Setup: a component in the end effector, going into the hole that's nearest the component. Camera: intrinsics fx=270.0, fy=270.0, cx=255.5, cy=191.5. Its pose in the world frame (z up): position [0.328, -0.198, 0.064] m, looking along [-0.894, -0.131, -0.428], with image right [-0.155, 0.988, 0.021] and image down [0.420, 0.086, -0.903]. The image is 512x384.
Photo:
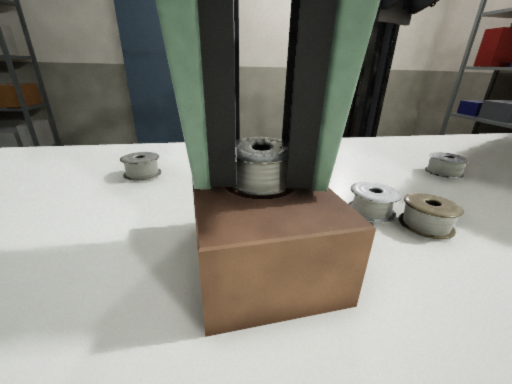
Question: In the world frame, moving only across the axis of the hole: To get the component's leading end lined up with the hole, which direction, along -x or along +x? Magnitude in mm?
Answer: 1.5 mm -x

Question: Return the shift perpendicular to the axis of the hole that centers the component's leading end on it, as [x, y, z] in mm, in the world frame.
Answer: [-1.5, -0.2, 0.0]

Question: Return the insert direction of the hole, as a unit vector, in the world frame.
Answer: [0.00, 0.00, -1.00]

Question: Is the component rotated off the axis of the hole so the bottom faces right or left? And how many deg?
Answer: 0 degrees

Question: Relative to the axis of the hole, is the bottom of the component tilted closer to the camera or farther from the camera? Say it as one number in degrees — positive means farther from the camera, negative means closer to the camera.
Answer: 5

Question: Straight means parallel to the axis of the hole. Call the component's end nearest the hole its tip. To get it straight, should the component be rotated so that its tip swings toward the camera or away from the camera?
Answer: Toward the camera

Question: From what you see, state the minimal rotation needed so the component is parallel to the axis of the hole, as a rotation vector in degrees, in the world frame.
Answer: [1, -5, 0]

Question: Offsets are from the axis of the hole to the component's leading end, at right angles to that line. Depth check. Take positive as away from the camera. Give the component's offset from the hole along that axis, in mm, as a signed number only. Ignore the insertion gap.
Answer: -1.5

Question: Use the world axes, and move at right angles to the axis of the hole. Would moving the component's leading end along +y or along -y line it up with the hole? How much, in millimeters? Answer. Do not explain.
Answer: 0.2 mm -y
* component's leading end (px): [260, 180]
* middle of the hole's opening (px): [260, 182]
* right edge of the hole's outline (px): [296, 183]
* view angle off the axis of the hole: 67 degrees
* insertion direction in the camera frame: [-0.02, 0.90, 0.43]
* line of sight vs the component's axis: 63 degrees
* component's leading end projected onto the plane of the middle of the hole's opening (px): [260, 184]
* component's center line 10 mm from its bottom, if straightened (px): [261, 151]
